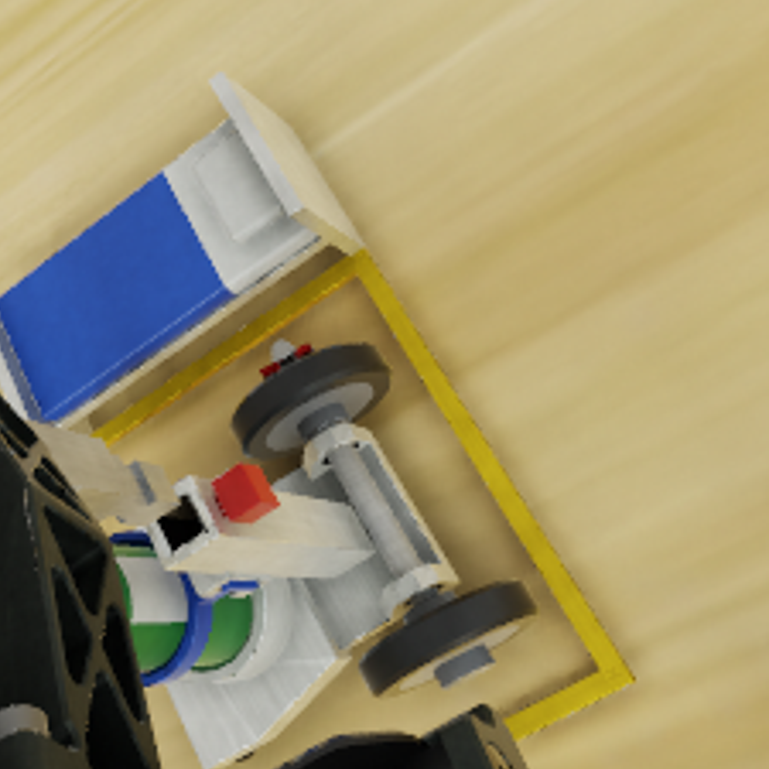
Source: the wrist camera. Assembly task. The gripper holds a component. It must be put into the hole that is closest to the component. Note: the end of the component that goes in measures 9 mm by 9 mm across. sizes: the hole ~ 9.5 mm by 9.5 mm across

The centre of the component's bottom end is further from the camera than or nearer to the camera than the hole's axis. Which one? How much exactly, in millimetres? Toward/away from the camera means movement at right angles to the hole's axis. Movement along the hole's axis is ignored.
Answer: 5.4 mm nearer
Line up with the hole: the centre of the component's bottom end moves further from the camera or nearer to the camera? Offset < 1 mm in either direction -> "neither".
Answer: further
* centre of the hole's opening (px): [176, 522]
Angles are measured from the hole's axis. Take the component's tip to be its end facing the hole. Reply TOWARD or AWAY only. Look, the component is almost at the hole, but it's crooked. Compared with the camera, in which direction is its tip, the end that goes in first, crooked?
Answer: AWAY
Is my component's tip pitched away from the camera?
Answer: Yes.
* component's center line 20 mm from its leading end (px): [116, 489]
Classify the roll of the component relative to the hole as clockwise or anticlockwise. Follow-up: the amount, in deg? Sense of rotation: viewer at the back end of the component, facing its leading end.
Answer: 0 degrees
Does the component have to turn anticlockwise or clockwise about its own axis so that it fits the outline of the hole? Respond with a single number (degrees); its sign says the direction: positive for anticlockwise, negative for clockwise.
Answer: 0
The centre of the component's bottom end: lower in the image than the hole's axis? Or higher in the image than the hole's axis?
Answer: higher
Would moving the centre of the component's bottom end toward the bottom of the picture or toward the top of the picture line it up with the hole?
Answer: down
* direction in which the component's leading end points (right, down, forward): [0.45, 0.23, 0.86]
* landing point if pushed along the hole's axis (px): [201, 503]
